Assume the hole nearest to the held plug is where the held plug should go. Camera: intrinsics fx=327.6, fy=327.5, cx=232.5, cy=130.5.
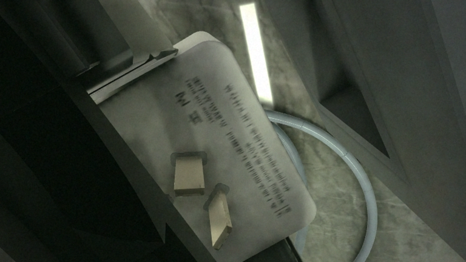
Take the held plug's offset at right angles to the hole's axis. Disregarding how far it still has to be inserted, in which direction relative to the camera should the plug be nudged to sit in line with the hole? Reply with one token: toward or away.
away
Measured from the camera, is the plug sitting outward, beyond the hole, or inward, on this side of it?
Inward
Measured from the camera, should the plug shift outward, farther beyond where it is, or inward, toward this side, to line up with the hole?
Outward
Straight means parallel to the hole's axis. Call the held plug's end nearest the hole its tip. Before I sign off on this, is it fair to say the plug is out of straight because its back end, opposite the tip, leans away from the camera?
No
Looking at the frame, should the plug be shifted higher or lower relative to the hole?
Higher
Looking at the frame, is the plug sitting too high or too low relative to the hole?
Too low
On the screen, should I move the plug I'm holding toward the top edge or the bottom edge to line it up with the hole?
top
